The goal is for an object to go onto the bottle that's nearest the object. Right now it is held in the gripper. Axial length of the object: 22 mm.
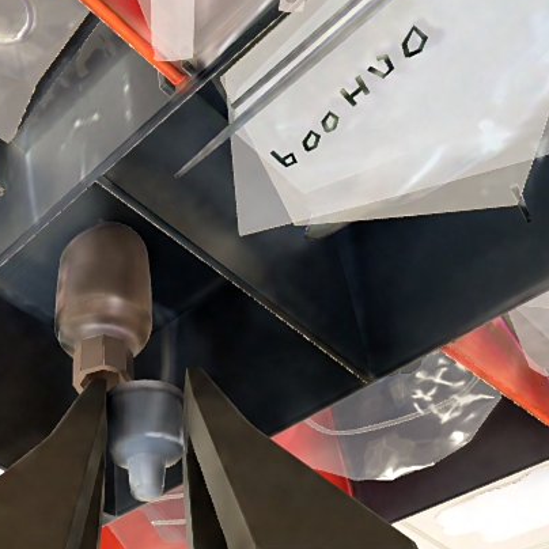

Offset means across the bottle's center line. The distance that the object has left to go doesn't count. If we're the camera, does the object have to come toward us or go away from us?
toward us
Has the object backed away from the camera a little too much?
Yes
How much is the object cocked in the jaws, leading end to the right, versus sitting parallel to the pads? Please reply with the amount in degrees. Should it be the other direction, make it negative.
-2.1
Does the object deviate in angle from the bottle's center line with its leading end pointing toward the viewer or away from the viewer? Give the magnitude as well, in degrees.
toward, 7.0 deg
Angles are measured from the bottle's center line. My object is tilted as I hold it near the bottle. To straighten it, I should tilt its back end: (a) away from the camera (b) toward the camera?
b
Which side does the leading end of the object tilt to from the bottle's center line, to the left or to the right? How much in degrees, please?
right, 0.6 deg
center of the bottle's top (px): (103, 384)
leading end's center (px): (143, 399)
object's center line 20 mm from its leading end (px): (146, 487)
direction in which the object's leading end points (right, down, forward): [-0.01, -0.86, 0.50]
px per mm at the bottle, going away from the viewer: 3.0
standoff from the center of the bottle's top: 3.2 mm
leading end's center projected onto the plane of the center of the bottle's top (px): (142, 387)
